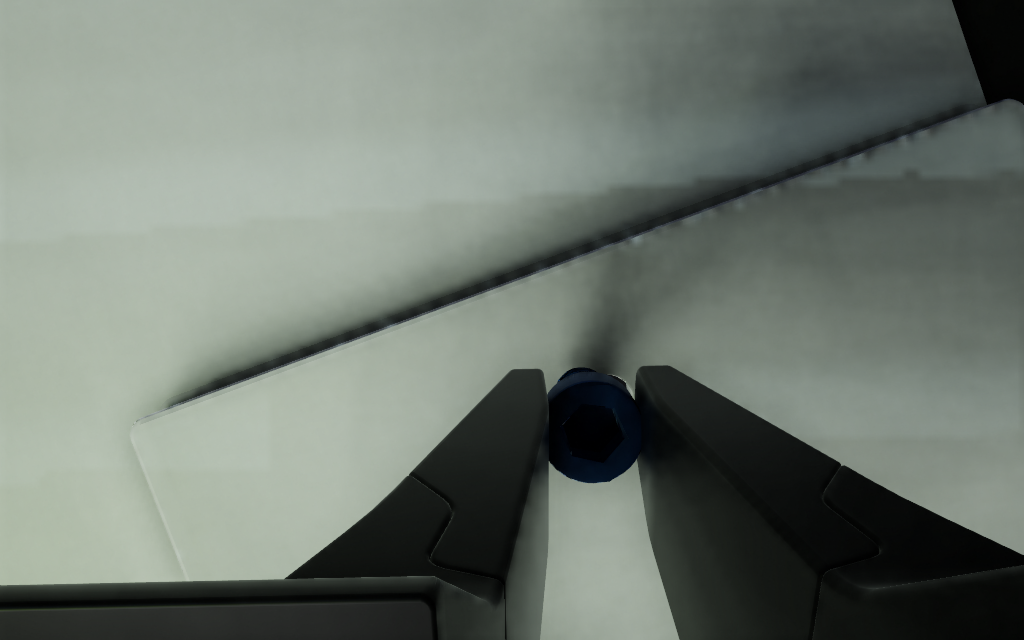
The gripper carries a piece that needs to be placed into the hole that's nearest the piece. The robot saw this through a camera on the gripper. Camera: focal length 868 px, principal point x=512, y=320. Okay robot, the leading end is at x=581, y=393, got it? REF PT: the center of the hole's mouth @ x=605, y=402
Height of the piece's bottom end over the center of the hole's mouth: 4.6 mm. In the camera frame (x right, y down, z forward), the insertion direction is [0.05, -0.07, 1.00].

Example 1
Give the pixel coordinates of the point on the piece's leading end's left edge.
x=554, y=392
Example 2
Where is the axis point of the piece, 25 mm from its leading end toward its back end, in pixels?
x=590, y=427
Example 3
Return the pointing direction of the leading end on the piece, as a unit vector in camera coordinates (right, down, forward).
[0.03, -0.09, 1.00]
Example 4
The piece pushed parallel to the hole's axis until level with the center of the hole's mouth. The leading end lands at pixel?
x=580, y=388
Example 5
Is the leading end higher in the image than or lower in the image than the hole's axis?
Higher
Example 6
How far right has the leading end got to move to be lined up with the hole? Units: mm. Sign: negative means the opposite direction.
4.0
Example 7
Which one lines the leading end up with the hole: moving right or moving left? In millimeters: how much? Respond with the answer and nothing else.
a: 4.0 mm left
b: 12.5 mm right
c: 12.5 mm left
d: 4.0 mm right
d
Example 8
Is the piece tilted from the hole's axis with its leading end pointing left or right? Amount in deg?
Left, 1.0°
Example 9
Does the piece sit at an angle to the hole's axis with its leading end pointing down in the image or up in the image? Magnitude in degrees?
Up, 1.1°
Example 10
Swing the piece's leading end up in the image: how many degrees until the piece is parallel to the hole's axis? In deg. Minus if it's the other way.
-1.1
